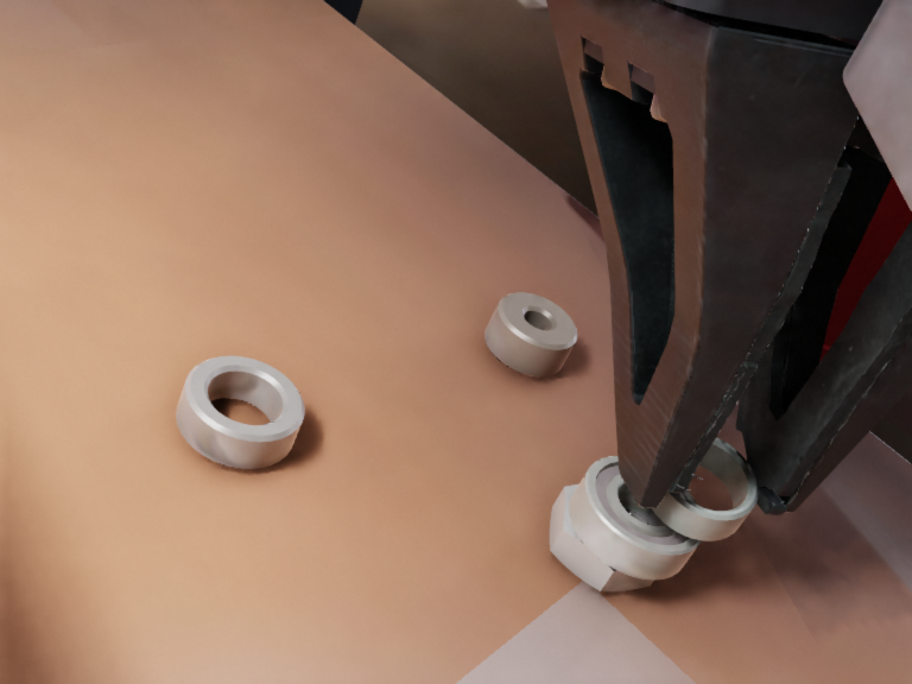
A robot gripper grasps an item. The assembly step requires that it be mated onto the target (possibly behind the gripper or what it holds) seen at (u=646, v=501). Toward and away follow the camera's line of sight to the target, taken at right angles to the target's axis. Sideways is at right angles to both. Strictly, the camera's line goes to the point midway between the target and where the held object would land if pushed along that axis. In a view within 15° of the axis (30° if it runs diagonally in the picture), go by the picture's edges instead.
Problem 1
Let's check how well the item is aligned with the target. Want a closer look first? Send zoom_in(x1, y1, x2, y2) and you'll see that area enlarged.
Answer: zoom_in(520, 300, 850, 630)
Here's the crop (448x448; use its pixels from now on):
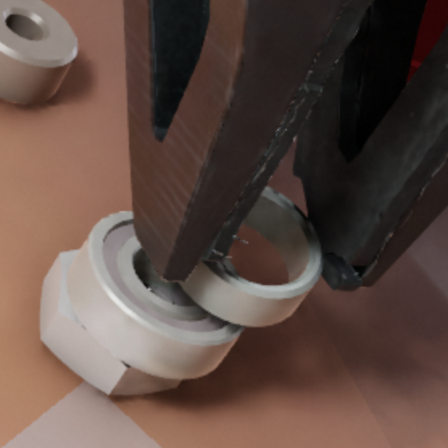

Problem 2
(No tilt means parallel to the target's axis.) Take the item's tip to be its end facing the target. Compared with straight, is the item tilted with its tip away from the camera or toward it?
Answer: It's tilted with its tip away from the camera.

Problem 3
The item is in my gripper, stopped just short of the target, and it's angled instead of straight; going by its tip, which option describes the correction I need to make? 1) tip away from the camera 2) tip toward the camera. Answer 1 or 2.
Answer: 2

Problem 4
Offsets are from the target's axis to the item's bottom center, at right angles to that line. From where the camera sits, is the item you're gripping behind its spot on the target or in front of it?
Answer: Behind

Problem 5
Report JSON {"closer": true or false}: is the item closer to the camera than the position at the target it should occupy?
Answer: {"closer": false}
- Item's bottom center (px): (232, 268)
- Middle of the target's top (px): (171, 272)
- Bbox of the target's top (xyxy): [89, 208, 252, 342]
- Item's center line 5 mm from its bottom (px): (249, 243)
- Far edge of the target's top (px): (200, 229)
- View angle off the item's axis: 44 deg
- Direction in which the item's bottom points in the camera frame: [-0.26, 0.66, 0.70]
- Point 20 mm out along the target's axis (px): (246, 154)
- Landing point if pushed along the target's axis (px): (222, 283)
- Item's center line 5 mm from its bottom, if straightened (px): (251, 239)
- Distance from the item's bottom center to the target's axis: 7.0 mm
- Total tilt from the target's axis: 10 deg
